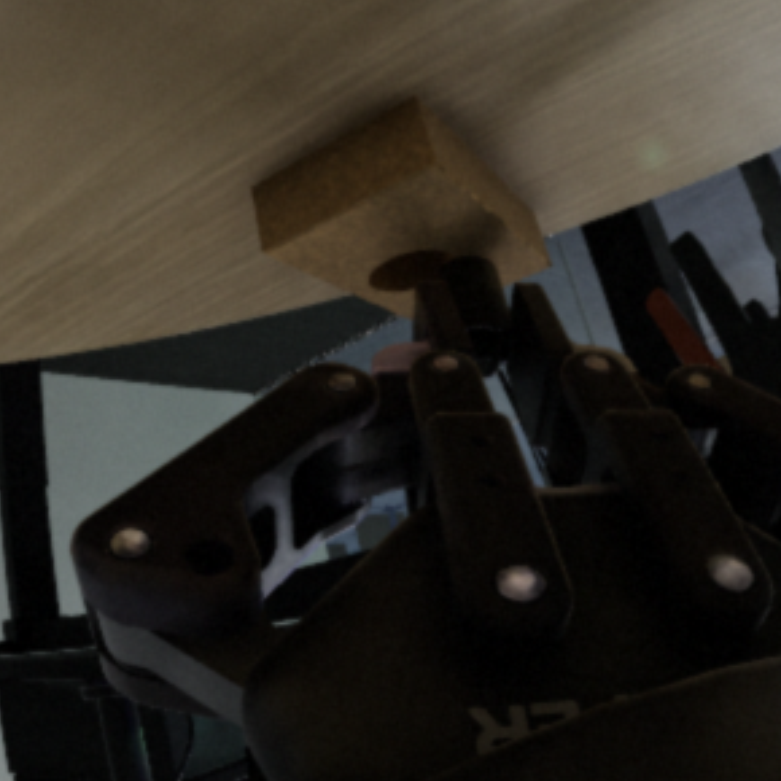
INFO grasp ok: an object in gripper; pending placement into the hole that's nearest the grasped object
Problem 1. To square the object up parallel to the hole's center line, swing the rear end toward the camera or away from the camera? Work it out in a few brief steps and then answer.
If it were straight, the object would be seen about 67° from end-on
It's seen about 47° from end-on
Its rear end leans 67 - 47 = 20° toward the camera, so its leading end points away from the camera
=> away

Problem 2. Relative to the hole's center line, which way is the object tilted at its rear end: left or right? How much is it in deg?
left, 7°

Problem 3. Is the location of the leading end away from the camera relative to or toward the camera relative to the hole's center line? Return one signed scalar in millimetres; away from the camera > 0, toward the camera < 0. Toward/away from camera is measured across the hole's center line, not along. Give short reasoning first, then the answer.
Leading end at (467, 276), hole at (412, 271)
Gap along the axis ≈ 6.2 mm
Pushed straight in, it lands at (460, 254)
Its miss has a component of 2.8 px toward the camera
Scale that way ≈ 1.61 px/mm
Offset = 2.8 / 1.61 = 1.7 mm
=> -1.7

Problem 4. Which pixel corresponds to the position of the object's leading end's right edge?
(498, 270)

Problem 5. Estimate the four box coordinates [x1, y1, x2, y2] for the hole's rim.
[368, 249, 454, 292]

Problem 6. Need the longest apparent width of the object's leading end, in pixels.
63 px

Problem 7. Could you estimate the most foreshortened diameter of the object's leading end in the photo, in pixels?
43 px

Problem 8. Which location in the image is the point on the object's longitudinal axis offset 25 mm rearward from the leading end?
(479, 356)

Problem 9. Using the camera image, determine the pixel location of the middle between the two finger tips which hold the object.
(475, 320)

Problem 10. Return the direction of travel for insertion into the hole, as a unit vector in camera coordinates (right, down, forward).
[-0.19, -0.90, 0.39]

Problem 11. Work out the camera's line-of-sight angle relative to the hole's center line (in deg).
66°

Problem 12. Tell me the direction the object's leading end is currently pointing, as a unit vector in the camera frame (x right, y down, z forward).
[0.01, -0.75, 0.66]
